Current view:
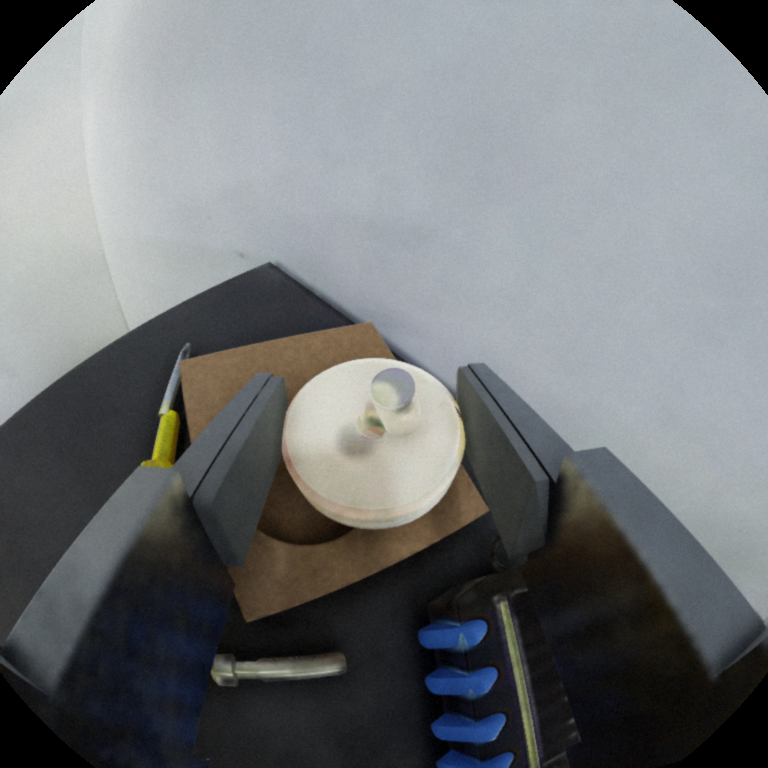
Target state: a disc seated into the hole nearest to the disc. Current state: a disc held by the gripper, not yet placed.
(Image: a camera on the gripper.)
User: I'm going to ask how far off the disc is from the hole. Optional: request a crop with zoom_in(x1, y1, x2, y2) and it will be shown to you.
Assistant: zoom_in(120, 290, 550, 720)
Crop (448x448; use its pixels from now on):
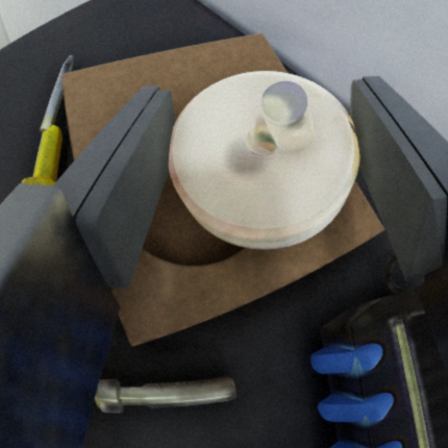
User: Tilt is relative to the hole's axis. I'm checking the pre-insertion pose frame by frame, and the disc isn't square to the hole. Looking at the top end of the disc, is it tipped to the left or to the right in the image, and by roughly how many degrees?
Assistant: To the left, about 14°
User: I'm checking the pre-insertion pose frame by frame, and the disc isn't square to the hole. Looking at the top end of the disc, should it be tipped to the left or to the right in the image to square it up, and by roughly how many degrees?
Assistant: To the right, about 14°
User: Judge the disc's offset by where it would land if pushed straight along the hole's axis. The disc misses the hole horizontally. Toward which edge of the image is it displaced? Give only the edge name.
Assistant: right
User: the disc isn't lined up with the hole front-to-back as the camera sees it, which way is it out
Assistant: back, away from the camera
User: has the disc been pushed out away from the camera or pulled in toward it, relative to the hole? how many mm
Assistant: pushed out away from the camera, 4 mm
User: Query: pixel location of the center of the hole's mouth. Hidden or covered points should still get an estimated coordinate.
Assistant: (191, 188)
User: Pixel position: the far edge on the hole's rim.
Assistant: (212, 126)
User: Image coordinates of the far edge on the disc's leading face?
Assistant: (279, 99)
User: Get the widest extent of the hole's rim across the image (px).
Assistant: 155 px
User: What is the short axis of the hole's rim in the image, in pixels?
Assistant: 142 px
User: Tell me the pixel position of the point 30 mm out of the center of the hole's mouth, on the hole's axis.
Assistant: (196, 130)
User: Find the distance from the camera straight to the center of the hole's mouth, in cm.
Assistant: 9.5 cm
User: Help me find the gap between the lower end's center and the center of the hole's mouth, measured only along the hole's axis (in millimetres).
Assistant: 16 mm
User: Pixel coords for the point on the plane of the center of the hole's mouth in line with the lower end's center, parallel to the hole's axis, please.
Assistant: (251, 191)
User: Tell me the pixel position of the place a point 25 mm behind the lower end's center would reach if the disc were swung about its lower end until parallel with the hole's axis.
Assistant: (294, 104)
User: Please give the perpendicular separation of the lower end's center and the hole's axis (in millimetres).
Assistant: 17 mm
